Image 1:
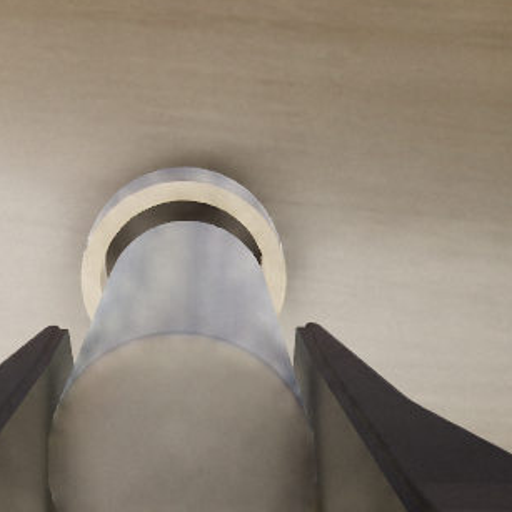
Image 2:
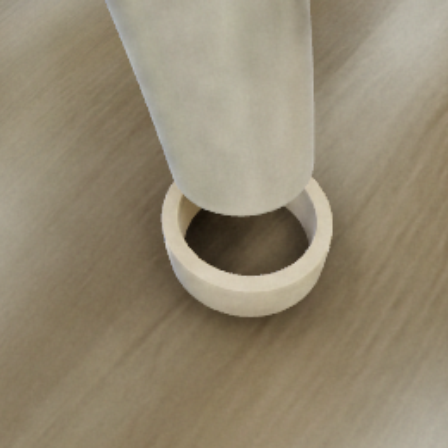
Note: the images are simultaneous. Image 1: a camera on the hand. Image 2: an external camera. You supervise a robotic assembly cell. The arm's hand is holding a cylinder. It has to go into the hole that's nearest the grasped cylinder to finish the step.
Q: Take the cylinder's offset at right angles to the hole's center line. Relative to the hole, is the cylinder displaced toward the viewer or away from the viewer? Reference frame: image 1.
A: Toward the viewer
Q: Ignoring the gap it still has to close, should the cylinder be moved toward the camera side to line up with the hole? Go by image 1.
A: No
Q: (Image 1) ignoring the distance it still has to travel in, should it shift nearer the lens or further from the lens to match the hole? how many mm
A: further from the lens, 2 mm
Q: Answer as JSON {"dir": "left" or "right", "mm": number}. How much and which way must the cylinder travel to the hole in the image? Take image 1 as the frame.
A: {"dir": "left", "mm": 1}
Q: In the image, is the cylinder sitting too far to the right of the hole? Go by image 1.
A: Yes
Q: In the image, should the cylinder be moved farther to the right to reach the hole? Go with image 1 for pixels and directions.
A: No
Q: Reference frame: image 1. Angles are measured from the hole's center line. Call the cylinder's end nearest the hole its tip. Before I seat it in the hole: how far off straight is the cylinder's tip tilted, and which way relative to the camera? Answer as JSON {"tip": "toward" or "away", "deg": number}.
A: {"tip": "away", "deg": 5}
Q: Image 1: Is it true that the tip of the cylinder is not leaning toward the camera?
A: Yes
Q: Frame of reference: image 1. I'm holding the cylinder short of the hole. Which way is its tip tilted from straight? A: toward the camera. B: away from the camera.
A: B
